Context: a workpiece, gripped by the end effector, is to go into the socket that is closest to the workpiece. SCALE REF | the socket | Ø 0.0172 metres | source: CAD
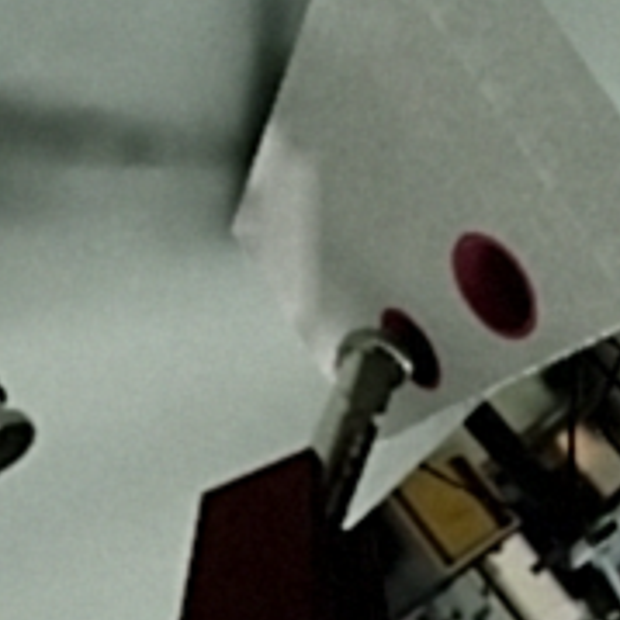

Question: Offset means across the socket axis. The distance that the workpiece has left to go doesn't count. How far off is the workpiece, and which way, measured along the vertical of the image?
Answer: 2.6 mm toward the top
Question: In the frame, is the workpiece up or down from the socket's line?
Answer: It's up from the line in the frame.
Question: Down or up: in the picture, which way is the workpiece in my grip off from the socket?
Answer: up
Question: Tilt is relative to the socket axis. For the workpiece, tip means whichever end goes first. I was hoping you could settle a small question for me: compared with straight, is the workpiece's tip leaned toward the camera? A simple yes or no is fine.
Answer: No
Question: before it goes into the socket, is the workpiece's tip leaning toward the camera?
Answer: no
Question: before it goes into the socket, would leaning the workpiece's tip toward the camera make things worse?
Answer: no
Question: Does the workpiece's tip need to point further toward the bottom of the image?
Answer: Yes
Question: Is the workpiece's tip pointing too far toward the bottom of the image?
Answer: No
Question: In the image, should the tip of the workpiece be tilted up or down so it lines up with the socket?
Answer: down
